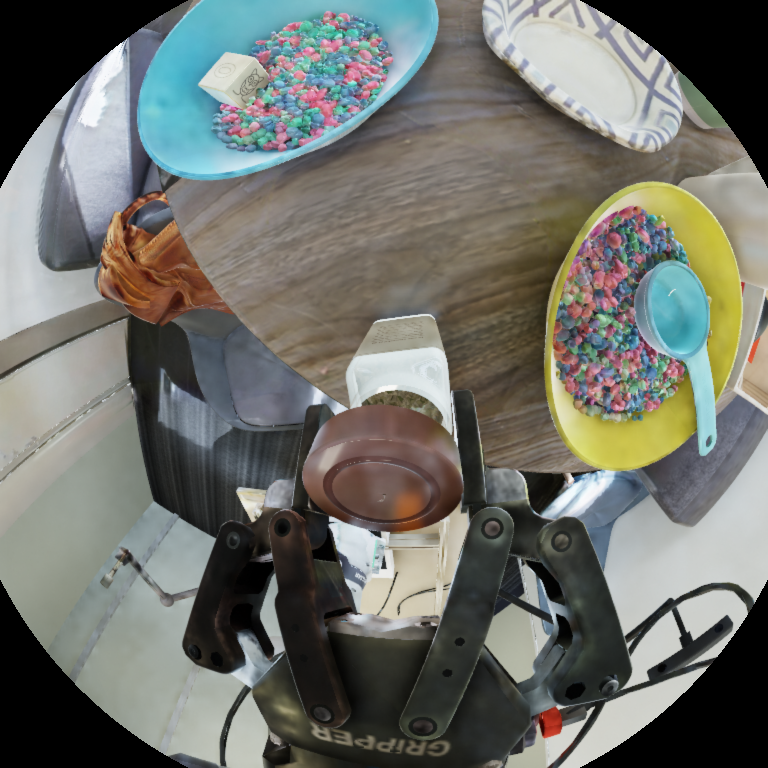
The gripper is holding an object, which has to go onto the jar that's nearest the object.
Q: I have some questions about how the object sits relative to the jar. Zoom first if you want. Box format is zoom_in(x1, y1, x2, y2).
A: zoom_in(290, 360, 520, 590)
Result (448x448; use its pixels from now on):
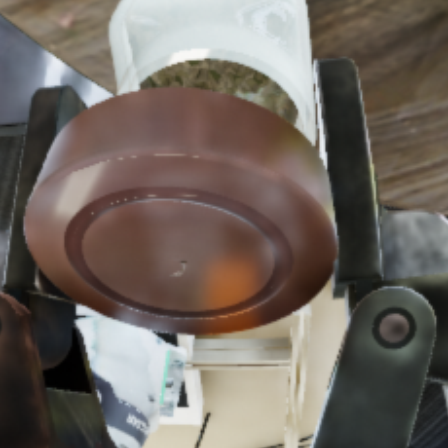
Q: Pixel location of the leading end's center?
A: (185, 199)
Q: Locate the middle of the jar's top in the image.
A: (210, 143)
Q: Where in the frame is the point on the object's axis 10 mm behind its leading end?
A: (178, 250)
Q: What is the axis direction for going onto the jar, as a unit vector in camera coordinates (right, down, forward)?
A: [0.10, -0.42, 0.90]
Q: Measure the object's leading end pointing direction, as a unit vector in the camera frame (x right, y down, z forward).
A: [0.10, -0.55, 0.83]
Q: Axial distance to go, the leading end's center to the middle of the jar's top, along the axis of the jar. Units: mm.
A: 19 mm
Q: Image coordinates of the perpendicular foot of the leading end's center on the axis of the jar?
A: (202, 211)
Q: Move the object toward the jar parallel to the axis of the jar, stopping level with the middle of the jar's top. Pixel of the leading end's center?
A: (195, 132)
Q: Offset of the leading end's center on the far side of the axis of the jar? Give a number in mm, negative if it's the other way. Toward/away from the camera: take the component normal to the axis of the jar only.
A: -2
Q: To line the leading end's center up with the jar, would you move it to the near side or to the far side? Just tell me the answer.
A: far side
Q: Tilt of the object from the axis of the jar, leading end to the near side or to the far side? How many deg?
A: 8° to the near side
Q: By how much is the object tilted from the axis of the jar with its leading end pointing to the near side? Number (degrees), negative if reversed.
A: 8
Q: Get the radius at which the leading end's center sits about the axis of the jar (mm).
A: 4
